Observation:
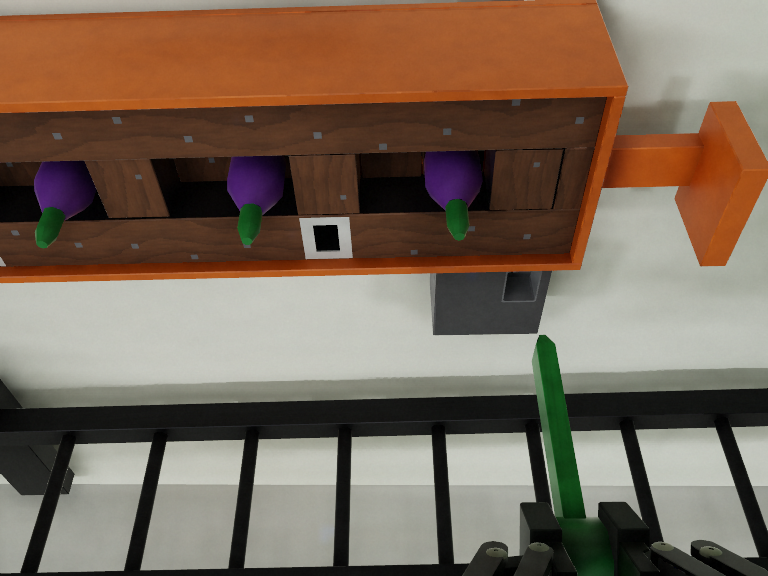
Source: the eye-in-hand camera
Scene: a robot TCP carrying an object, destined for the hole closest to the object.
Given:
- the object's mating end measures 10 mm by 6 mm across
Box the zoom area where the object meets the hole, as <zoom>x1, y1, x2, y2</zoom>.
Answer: <zoom>390, 220, 600, 430</zoom>
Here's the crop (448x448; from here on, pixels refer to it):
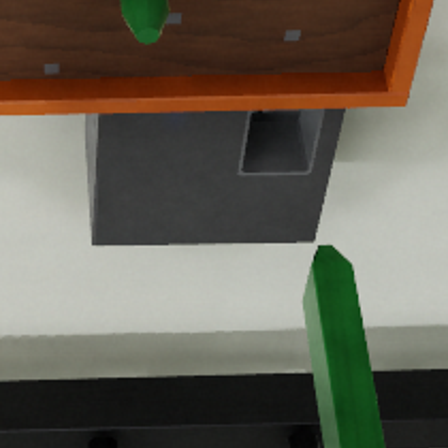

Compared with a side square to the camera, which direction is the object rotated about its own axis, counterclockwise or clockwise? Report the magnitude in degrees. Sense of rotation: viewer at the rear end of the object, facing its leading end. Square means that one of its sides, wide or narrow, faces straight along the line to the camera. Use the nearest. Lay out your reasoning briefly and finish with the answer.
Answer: Across its leading end, its midline runs from (311, 255) to (333, 255)
Square to the camera, that would run from (311, 257) to (333, 253)
So it's rolled about 14° clockwise
Final answer: clockwise, 14°

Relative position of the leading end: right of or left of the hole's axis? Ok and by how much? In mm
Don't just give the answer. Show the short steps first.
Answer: Leading end at (322, 255), hole at (280, 142)
Gap along the axis ≈ 20.9 mm
Pushed straight in, it lands at (303, 148)
Its miss has a component of 21.6 px right
Scale that way ≈ 6.48 px/mm
Offset = 21.6 / 6.48 = 3.3 mm
Final answer: right, 3.3 mm

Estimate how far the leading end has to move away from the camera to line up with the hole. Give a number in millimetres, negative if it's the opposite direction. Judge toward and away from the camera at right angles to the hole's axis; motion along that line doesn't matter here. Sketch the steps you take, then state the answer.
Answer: Leading end at (322, 255), hole at (280, 142)
Gap along the axis ≈ 20.9 mm
Pushed straight in, it lands at (303, 148)
Its miss has a component of 9.4 px away from the camera
Scale that way ≈ 4.04 px/mm
Offset = 9.4 / 4.04 = 2.3 mm
Final answer: -2.3
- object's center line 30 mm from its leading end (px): (351, 433)
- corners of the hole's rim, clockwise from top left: (251, 112), (321, 110), (308, 171), (241, 172)
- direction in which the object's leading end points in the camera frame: [0.00, -0.77, 0.64]
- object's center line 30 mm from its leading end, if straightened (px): (354, 432)
